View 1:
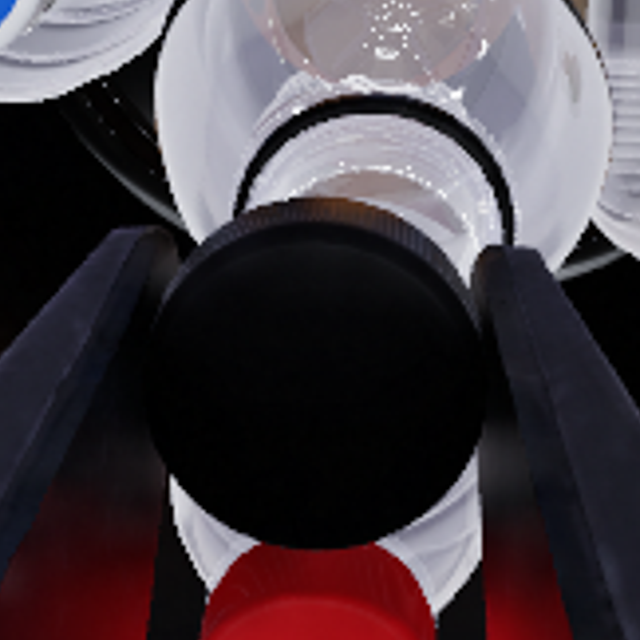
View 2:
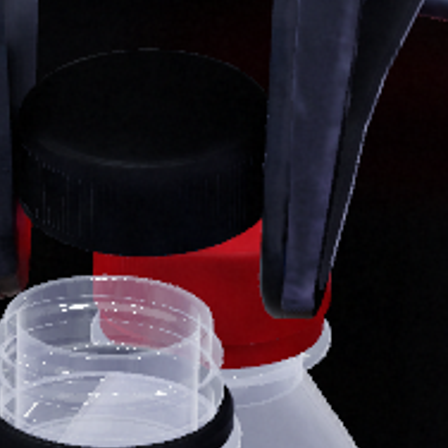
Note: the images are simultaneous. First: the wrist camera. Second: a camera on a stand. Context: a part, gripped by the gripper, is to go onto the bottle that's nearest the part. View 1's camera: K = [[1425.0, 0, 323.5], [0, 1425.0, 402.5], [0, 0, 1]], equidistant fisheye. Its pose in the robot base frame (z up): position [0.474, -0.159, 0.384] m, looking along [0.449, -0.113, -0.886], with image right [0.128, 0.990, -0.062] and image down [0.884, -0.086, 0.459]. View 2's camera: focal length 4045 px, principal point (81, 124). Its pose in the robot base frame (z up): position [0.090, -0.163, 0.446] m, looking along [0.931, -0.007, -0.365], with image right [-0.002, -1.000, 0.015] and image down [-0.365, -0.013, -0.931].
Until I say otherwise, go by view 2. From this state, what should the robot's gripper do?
Tilt the part's tail end 2° to the right and 8° further from the camera, pivoting on its leading end. Move the part 4.3 mm to the left and 1.6 mm nearer to the camera. Then push it straight on.
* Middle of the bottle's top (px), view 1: (369, 274)
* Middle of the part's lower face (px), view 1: (319, 356)
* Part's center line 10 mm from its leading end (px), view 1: (314, 391)
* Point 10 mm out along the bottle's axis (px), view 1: (365, 314)
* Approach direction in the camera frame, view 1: [0.06, -0.46, 0.89]
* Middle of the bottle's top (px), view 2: (108, 315)
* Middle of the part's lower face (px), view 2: (146, 191)
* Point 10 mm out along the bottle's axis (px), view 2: (109, 236)
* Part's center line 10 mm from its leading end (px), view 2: (145, 116)
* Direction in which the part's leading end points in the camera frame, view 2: [0.03, 0.87, 0.49]
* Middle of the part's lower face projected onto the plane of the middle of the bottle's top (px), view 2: (144, 310)
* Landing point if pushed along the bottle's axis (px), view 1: (328, 291)

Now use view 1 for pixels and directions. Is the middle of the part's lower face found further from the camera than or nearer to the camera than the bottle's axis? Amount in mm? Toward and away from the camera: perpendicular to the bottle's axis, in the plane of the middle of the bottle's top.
2.4 mm further

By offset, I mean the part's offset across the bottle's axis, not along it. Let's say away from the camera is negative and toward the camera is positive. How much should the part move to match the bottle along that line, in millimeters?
+2.4 mm
